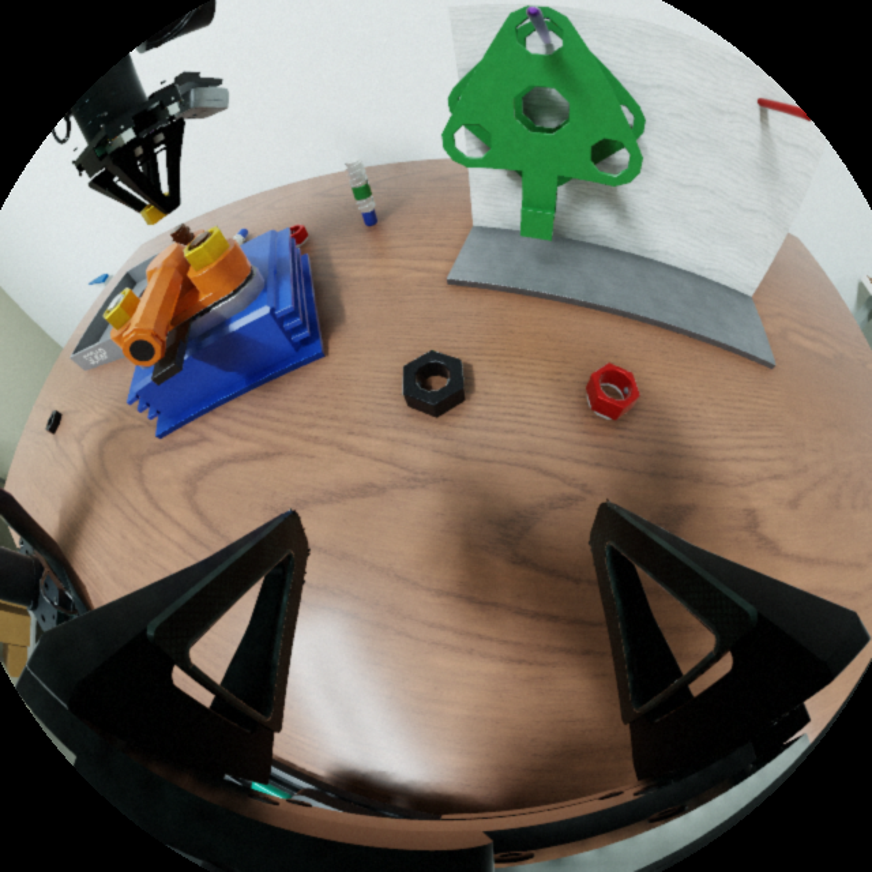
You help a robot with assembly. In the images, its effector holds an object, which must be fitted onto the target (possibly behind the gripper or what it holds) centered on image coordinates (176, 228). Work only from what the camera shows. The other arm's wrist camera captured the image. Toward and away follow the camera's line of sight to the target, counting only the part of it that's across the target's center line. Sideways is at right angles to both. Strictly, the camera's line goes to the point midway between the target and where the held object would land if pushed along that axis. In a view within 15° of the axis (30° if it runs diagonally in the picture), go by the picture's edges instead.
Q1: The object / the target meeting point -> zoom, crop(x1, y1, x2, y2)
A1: crop(90, 150, 230, 290)
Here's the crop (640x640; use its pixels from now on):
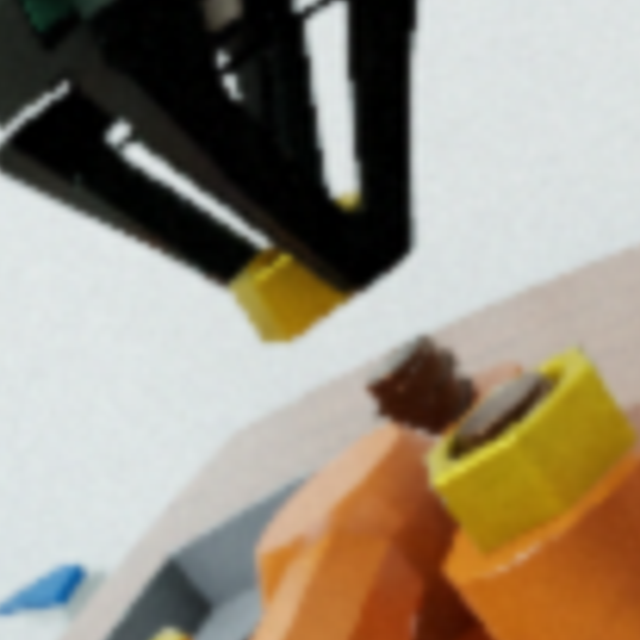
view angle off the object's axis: 79 deg
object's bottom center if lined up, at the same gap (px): (347, 284)
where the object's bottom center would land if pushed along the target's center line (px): (383, 368)
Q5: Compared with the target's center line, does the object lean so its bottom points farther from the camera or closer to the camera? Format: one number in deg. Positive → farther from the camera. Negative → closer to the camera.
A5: 4
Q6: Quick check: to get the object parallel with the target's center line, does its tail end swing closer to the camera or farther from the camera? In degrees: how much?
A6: farther, 4 deg
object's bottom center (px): (334, 294)
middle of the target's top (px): (395, 358)
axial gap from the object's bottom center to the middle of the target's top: 20 mm
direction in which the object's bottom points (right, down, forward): [0.07, 0.41, 0.91]
